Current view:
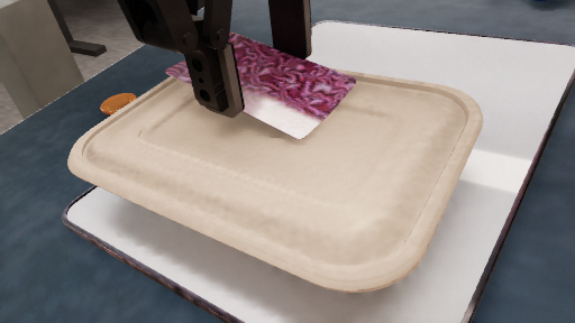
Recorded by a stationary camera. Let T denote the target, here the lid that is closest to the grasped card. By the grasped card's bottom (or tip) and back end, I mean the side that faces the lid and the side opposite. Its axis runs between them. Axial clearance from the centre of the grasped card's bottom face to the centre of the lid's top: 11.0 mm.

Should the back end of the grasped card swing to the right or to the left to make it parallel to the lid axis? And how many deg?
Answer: Left, 11 degrees
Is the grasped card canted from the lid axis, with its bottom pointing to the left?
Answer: Yes
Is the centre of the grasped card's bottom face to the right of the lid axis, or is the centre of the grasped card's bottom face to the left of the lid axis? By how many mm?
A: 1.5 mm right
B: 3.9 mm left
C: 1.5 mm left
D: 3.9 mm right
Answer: D
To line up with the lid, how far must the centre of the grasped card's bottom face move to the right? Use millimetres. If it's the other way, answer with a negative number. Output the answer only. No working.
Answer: -3.9
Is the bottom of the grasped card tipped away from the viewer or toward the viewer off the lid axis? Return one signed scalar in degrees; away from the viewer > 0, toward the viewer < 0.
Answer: 9
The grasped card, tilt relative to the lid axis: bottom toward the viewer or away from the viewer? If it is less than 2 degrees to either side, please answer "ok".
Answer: Away
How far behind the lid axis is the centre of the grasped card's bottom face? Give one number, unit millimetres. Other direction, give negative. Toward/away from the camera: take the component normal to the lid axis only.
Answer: 31.2
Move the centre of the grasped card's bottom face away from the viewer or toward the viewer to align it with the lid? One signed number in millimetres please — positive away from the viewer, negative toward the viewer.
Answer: -31.2
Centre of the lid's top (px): (265, 129)
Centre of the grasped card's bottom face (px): (262, 80)
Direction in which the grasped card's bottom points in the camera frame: [-0.05, 0.71, 0.71]
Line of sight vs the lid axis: 57 degrees
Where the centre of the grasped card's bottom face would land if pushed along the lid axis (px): (266, 97)
